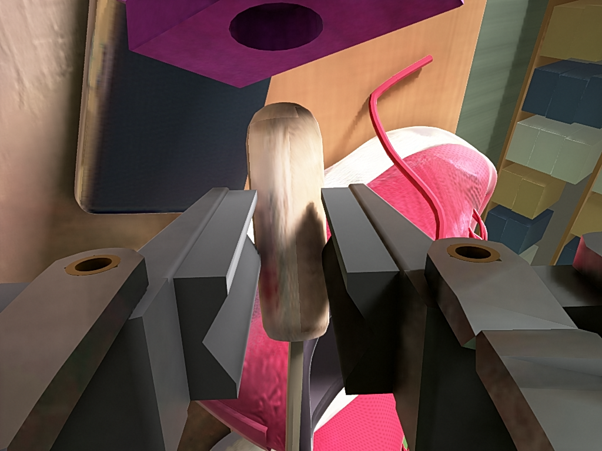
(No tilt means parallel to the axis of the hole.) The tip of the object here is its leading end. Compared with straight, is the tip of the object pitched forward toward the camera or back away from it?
The tip is pitched forward toward the camera.
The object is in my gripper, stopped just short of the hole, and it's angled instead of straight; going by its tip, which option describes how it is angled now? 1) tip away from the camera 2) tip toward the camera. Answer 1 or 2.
2
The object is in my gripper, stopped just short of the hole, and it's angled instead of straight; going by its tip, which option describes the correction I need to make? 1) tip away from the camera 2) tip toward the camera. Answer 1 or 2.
1
